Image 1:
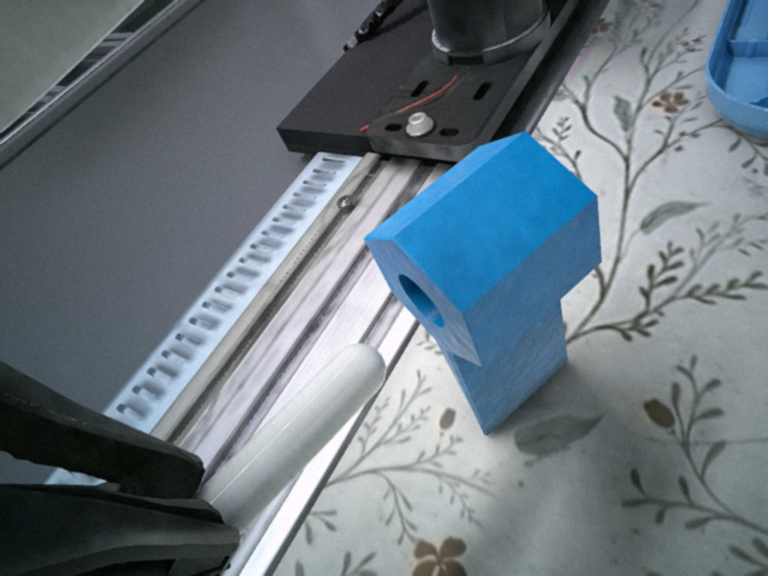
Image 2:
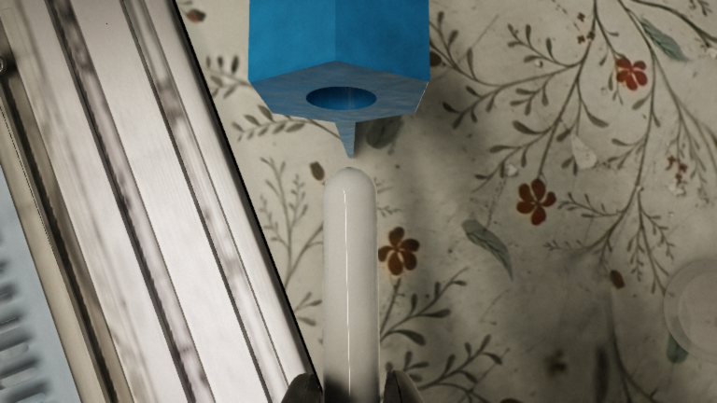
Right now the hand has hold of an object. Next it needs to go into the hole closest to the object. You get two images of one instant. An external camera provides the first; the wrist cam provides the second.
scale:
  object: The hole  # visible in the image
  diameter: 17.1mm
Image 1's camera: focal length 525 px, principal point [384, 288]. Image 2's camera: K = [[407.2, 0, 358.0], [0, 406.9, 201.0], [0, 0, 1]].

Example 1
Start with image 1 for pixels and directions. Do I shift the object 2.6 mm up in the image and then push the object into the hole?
No. Tilt the object's back end 5 degrees up in the image and 6 degrees towards the camera, pivoting on its leading end. Then make that move, and guide it straight in.
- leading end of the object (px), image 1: [378, 351]
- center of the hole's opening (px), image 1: [420, 300]
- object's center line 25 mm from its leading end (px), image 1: [305, 425]
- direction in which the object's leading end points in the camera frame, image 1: [0.70, -0.70, 0.10]
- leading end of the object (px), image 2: [349, 166]
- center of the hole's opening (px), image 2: [341, 99]
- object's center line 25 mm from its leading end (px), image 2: [350, 268]
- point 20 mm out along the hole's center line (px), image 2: [341, 180]
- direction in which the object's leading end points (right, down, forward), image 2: [-0.01, -1.00, -0.05]
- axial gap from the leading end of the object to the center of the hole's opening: 16.3 mm
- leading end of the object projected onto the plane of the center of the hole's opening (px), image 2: [349, 101]
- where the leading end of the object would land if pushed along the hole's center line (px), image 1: [427, 308]
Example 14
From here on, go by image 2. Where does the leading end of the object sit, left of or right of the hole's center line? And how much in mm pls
2.0 mm right
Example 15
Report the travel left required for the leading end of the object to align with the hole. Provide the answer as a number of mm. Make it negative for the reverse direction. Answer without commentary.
2.0
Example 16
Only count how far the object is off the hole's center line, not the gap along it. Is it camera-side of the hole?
No.
